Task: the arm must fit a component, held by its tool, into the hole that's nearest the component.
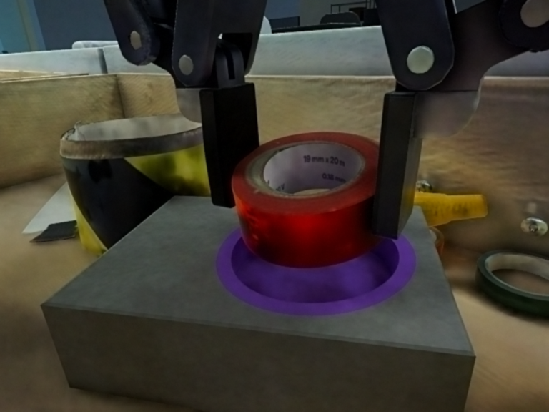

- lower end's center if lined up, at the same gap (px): (311, 220)
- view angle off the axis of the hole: 60°
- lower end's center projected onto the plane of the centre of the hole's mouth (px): (314, 243)
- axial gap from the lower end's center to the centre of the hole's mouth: 10.7 mm
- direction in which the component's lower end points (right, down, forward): [0.14, 0.83, 0.54]
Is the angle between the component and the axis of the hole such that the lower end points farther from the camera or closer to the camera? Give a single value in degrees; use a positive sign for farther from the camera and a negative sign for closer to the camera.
11
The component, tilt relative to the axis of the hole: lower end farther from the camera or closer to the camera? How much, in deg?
11° farther
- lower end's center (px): (314, 214)
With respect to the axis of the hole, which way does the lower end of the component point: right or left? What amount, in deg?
5° right
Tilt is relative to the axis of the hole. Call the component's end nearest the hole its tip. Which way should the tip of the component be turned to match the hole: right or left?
Left
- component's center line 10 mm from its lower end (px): (311, 188)
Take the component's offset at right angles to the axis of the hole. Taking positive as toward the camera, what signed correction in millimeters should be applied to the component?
+4.1 mm
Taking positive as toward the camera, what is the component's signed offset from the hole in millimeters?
-4.1 mm
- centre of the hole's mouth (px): (311, 249)
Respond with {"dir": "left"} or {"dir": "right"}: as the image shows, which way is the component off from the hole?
{"dir": "right"}
